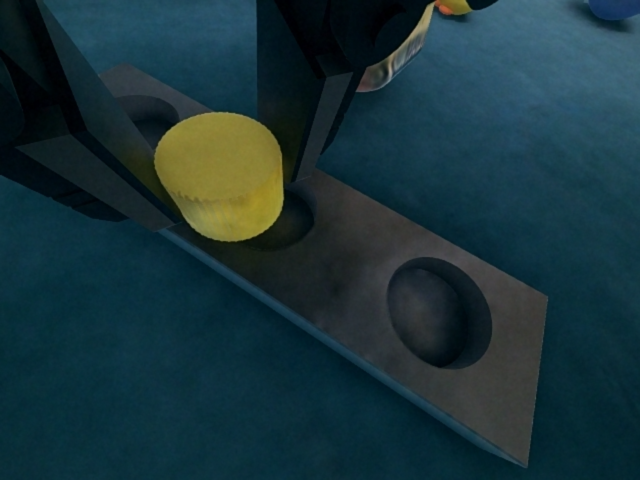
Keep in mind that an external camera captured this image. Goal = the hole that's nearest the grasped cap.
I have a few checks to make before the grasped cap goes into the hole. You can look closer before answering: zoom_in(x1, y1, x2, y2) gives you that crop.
zoom_in(120, 60, 380, 320)
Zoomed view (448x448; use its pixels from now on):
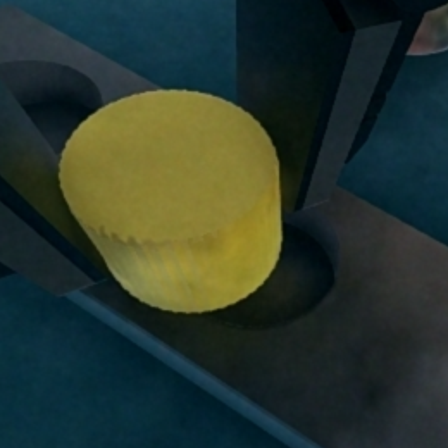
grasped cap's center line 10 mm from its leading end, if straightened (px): [186, 201]
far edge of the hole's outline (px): [241, 187]
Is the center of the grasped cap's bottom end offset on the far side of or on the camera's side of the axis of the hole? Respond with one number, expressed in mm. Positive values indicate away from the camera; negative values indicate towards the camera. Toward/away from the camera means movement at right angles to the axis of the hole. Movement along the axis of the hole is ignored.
4
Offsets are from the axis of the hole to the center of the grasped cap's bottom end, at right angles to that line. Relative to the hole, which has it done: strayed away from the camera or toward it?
away
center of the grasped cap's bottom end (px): [197, 239]
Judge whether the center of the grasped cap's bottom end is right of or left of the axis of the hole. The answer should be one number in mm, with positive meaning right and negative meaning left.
-10
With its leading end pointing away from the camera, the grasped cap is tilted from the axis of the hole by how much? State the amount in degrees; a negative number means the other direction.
0
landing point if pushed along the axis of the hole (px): [199, 243]
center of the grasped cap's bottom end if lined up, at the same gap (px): [256, 246]
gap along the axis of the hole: 1 mm
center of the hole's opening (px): [256, 250]
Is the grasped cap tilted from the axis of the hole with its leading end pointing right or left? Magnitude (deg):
0°
